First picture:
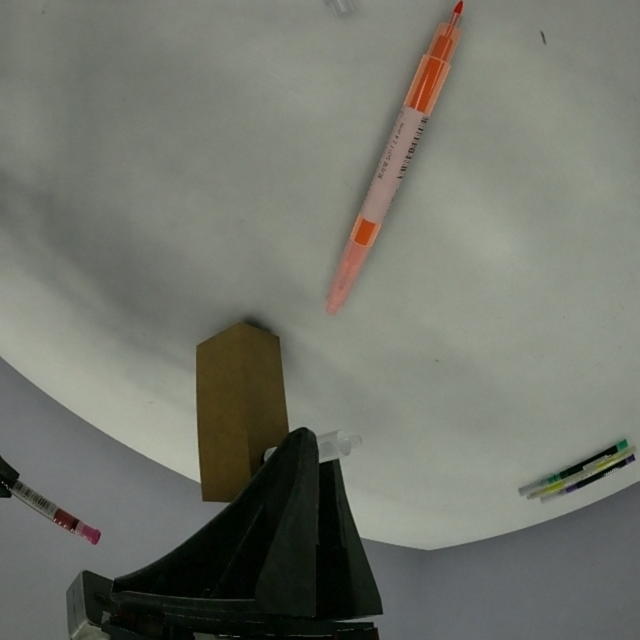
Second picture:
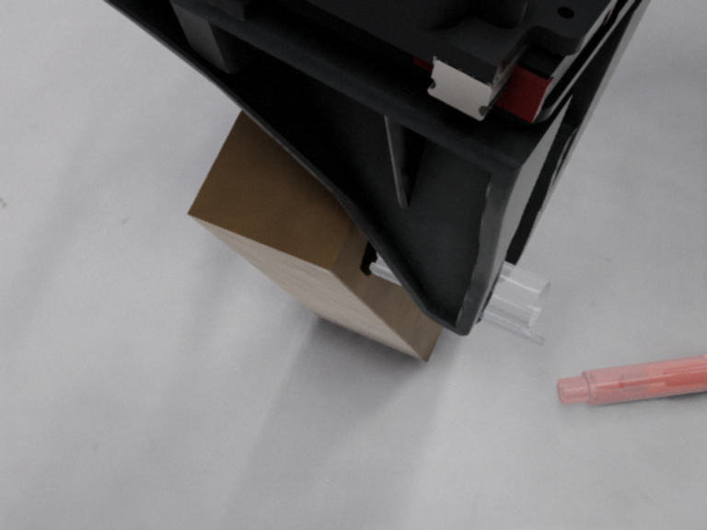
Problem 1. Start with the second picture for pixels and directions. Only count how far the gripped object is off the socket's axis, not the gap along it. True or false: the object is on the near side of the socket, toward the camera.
False

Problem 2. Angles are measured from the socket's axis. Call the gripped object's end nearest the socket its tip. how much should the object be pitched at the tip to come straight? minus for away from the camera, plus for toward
-3°

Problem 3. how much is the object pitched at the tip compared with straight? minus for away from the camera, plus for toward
+3°

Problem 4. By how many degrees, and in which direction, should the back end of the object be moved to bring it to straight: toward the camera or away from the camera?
3°, toward the camera

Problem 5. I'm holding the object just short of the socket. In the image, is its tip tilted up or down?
Up

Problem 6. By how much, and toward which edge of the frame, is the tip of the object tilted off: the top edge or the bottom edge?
4° toward the top edge

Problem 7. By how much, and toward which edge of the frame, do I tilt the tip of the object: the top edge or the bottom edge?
4° toward the bottom edge
